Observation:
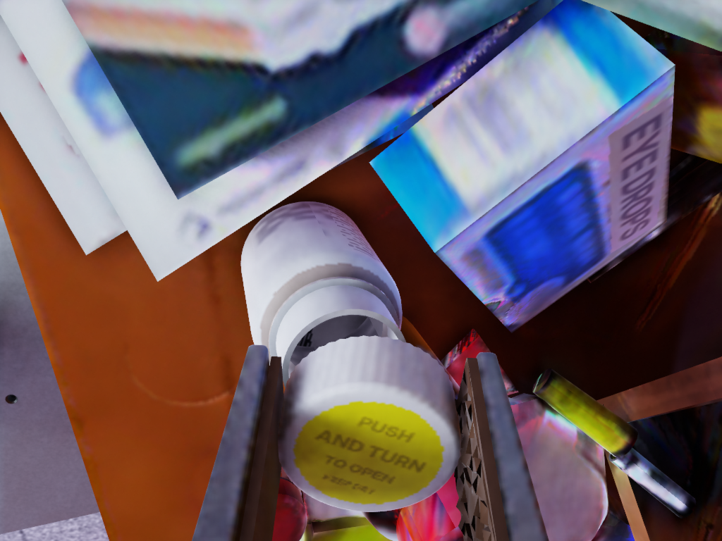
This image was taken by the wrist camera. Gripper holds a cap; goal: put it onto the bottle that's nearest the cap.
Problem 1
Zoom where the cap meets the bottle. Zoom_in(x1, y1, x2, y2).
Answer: zoom_in(220, 190, 520, 490)
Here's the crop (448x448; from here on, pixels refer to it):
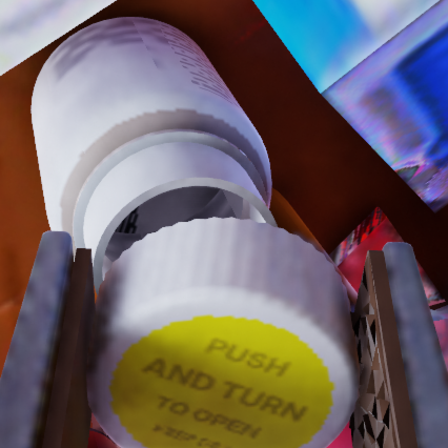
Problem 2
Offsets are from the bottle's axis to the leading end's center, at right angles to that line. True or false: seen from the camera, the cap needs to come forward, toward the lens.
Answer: True
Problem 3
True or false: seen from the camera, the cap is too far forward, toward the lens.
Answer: False
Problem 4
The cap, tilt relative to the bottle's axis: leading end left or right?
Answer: right
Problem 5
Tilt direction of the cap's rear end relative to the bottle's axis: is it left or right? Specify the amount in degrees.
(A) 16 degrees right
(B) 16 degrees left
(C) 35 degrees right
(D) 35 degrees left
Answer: B
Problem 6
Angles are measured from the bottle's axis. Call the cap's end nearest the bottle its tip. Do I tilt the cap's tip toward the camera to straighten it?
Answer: No.
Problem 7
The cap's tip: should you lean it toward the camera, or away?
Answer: away
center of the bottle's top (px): (189, 263)
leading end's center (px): (222, 317)
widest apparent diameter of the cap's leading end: 254 px
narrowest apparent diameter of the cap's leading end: 186 px
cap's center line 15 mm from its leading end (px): (221, 397)
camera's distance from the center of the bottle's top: 15.2 cm
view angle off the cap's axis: 44 degrees
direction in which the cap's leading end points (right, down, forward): [0.02, -0.53, 0.85]
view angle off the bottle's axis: 35 degrees
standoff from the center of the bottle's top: 14.7 mm
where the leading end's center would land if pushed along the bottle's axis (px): (200, 263)
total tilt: 17 degrees
